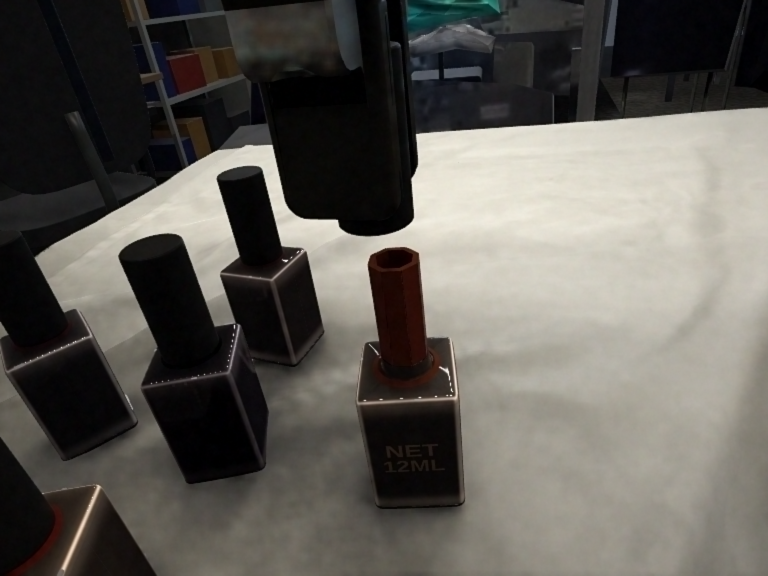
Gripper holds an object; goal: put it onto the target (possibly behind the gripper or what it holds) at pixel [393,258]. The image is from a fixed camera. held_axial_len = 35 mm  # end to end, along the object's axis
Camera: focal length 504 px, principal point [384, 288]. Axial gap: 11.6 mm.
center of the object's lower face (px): [376, 220]
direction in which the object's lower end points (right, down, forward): [0.10, 0.85, 0.52]
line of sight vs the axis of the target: 62°
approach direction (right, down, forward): [0.12, 0.85, 0.52]
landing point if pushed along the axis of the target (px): [382, 265]
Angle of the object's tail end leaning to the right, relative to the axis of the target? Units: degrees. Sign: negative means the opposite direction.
+1
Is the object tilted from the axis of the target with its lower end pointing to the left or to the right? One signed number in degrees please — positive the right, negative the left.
-1
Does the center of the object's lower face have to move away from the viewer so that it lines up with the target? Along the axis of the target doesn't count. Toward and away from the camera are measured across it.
yes
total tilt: 1°
